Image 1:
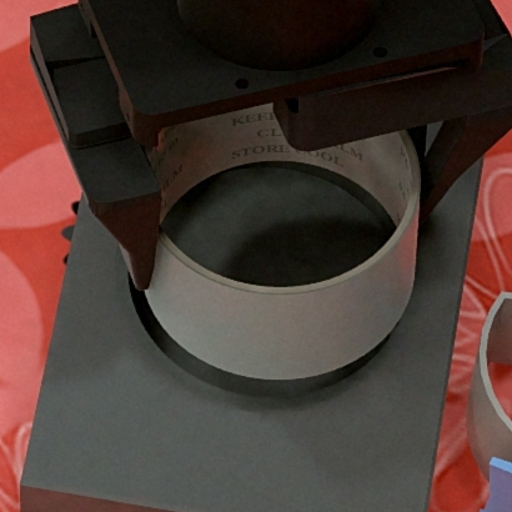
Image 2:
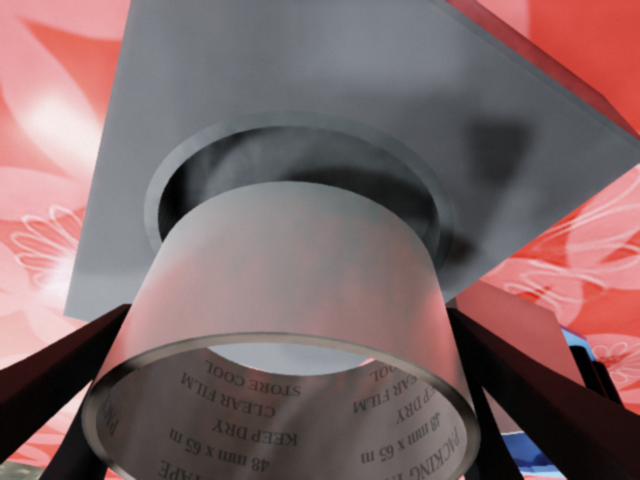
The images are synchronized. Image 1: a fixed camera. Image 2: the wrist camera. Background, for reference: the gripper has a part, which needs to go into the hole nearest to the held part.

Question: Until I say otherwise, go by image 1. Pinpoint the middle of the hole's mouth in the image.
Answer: (268, 269)

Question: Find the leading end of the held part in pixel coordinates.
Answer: (278, 264)

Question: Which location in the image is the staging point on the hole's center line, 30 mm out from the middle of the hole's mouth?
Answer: (273, 224)

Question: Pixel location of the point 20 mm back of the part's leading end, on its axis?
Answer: (278, 226)

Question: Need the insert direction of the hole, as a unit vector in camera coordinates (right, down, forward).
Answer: [-0.04, 0.44, 0.90]

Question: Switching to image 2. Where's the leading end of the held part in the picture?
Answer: (296, 300)

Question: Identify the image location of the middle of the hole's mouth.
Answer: (299, 247)

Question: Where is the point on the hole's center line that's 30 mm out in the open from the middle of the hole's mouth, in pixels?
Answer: (292, 330)

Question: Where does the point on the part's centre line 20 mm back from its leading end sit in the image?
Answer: (291, 357)

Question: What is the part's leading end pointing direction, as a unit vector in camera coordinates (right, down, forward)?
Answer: [0.02, -0.62, 0.78]

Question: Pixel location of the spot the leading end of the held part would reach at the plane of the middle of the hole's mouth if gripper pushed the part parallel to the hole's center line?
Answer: (299, 261)

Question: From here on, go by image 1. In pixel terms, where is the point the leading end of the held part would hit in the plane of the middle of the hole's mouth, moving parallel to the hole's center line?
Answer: (275, 287)

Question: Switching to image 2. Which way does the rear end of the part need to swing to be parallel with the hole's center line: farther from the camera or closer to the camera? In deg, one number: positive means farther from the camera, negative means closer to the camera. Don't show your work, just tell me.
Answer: 8

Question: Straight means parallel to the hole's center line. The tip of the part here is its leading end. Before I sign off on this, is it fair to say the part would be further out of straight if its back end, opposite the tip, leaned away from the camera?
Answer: No

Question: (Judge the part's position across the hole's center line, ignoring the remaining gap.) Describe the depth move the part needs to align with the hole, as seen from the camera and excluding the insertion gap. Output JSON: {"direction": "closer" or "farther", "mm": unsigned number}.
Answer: {"direction": "closer", "mm": 6.5}

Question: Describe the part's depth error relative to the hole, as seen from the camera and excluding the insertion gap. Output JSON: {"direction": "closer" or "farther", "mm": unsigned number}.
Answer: {"direction": "farther", "mm": 6.5}

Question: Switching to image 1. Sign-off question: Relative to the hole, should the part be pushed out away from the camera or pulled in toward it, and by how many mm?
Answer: Out away from the camera, 6.0 mm

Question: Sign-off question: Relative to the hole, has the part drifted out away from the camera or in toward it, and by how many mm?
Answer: In toward the camera, 6.0 mm

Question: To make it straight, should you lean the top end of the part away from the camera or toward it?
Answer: toward
